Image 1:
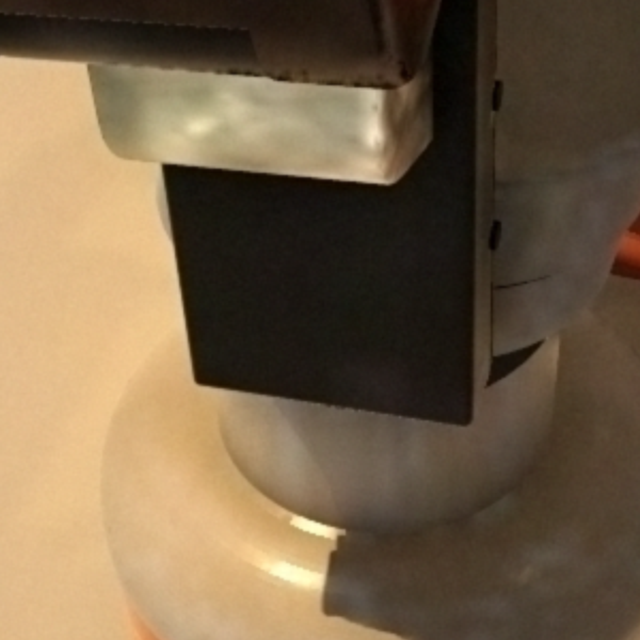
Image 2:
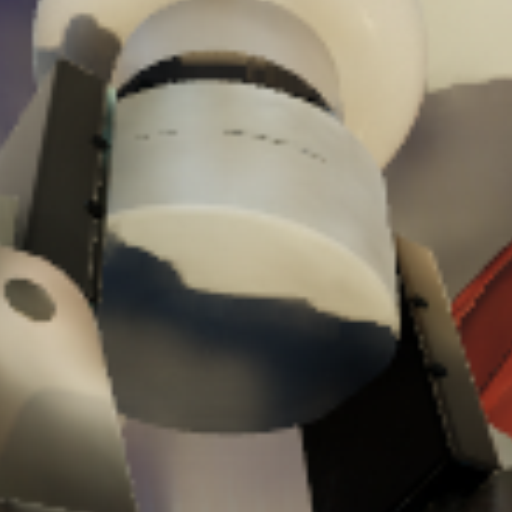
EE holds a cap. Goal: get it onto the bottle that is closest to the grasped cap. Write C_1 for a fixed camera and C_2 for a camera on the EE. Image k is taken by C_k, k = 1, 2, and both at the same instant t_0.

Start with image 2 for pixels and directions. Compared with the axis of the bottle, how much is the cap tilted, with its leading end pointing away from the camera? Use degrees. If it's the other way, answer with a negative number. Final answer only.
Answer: -11.3
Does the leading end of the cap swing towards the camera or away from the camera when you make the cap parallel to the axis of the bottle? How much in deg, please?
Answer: away, 11.3 deg
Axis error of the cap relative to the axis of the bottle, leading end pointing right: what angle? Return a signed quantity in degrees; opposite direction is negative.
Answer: 0.5
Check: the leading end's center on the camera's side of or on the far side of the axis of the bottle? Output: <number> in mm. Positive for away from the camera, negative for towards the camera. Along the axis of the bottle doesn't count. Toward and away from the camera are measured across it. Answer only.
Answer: 0.6
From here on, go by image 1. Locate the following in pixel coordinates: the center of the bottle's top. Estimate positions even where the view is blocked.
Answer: [378, 277]
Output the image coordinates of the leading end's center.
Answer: [382, 198]
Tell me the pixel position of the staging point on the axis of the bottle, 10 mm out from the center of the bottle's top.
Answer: [376, 191]
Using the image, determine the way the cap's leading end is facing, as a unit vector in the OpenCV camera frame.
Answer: [-0.03, 0.70, 0.72]
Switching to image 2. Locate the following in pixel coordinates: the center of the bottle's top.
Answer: [219, 163]
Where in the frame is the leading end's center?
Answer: [220, 207]
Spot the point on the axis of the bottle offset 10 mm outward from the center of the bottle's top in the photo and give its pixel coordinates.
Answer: [214, 210]
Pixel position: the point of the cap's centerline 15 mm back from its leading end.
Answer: [210, 308]
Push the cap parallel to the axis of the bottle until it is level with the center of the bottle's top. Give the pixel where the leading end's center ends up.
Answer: [224, 167]
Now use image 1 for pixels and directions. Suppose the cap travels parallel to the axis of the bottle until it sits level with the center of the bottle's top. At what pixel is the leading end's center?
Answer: [383, 270]
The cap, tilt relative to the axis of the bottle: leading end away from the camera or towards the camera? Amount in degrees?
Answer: towards, 1.9 deg
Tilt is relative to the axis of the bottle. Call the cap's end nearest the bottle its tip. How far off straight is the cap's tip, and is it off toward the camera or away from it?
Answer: 1.9°, toward the camera
